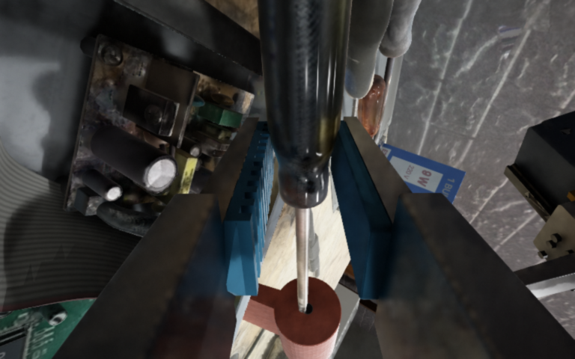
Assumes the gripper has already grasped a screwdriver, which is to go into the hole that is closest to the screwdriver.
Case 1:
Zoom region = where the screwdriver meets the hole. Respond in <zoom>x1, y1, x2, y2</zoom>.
<zoom>250, 259, 350, 359</zoom>
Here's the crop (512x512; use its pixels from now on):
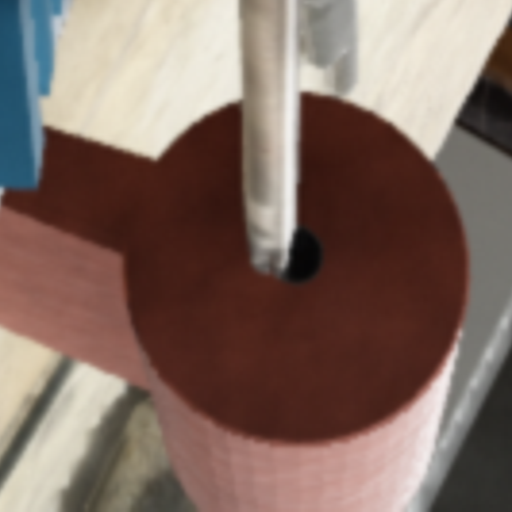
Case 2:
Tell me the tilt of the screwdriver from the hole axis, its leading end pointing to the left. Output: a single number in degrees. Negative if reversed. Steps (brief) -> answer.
Leading end at (270, 268)
50 mm back along its center line: (272, 41)
If it were straight, that would be at (260, 70)
The difference has a component of 12.2 px to the right
At about 11.62 px/mm, that's 12.2 / 11.62 = 1.0 mm
Its back end leans asin(1.0 / 50) = 1° that way, so its leading end points to the left
Answer: 1
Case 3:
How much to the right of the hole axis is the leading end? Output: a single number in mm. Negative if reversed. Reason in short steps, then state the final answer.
Leading end at (270, 268), hole at (294, 254)
Gap along the axis ≈ 10.1 mm
Pushed straight in, it lands at (272, 298)
Its miss has a component of 23.8 px to the left
Scale that way ≈ 8.66 px/mm
Offset = 23.8 / 8.66 = 2.7 mm
Answer: -2.7
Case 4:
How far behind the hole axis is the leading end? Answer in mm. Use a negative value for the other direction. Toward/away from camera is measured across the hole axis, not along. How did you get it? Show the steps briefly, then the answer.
Leading end at (270, 268), hole at (294, 254)
Gap along the axis ≈ 10.1 mm
Pushed straight in, it lands at (272, 298)
Its miss has a component of 43.6 px toward the viewer
Scale that way ≈ 8.95 px/mm
Offset = 43.6 / 8.95 = 4.9 mm
Answer: -4.9
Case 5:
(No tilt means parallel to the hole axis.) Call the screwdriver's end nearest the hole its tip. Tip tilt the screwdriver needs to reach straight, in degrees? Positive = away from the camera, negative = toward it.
+3°
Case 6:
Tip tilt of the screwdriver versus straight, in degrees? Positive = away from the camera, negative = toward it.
-3°
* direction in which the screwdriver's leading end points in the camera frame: [0.03, 0.71, 0.71]
